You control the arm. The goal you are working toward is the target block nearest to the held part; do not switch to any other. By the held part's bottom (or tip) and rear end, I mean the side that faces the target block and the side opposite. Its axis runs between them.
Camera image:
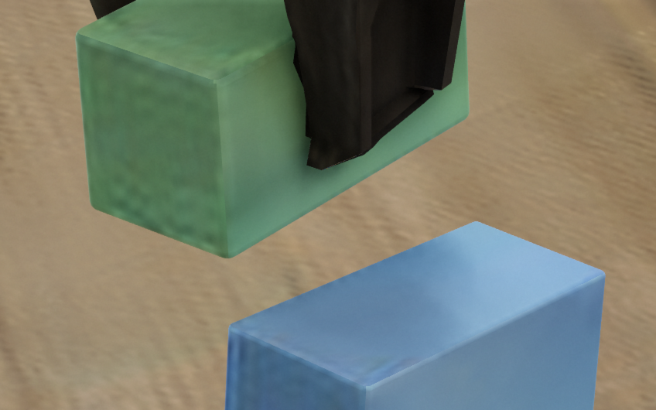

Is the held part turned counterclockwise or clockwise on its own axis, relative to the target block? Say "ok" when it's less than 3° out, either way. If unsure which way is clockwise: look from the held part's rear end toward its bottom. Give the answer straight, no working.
ok
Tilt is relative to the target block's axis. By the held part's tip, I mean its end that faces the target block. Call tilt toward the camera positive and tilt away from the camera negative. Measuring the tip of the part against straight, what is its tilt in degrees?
-3.6°
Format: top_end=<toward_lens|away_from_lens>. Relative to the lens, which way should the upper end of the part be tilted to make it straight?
top_end=away_from_lens
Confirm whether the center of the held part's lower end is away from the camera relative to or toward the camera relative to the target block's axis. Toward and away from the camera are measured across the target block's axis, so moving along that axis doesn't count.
Away
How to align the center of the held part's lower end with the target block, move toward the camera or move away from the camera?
Toward
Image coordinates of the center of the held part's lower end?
(283, 164)
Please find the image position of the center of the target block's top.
(421, 297)
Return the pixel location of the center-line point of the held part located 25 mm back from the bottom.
(274, 15)
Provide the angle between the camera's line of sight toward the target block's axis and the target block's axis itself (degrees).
64.8°
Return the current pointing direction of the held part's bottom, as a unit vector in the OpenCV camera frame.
[0.03, 0.87, 0.48]
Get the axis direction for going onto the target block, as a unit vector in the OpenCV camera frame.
[-0.07, 0.90, 0.43]
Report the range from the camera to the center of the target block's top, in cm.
60.9 cm
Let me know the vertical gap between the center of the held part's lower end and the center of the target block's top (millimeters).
16 mm
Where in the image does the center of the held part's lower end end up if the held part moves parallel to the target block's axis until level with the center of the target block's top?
(278, 259)
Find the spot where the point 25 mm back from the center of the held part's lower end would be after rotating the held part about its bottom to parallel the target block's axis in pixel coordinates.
(291, 11)
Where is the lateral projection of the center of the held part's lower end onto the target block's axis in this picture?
(427, 200)
